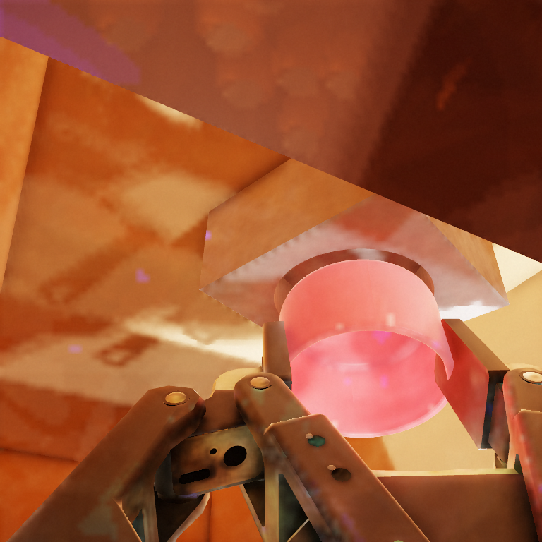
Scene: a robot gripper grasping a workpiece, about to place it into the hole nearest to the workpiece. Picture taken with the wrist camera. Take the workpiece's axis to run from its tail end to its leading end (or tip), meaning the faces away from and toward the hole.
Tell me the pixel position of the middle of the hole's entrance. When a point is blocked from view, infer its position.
(352, 299)
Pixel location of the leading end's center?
(356, 314)
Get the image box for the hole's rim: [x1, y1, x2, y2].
[273, 248, 434, 339]
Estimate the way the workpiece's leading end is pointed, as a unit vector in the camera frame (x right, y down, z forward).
[0.04, -0.65, 0.76]
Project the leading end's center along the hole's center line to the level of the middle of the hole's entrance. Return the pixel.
(355, 298)
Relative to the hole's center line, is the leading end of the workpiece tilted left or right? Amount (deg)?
1° left
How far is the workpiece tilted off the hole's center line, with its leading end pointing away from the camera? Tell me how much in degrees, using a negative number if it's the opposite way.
+12
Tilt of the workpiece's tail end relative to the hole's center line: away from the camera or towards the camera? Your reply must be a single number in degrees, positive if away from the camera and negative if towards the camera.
-12
